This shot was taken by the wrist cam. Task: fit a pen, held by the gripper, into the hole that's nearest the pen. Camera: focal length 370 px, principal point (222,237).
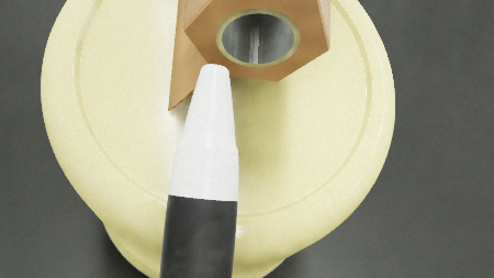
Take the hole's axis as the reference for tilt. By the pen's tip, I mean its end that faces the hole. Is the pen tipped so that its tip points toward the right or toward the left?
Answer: Its tip points toward the right.
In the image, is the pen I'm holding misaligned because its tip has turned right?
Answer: Yes
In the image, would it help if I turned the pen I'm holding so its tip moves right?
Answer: No
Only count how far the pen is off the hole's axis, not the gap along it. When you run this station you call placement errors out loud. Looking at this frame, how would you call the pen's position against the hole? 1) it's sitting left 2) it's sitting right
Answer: 1
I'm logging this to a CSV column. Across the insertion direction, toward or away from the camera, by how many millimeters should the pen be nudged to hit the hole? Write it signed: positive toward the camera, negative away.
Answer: -2.7
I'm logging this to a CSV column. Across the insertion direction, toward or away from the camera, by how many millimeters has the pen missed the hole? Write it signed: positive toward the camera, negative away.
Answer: 2.7
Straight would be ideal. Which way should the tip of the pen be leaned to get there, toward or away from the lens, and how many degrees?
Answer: Away from the lens, 17.6°
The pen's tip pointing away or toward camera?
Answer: toward
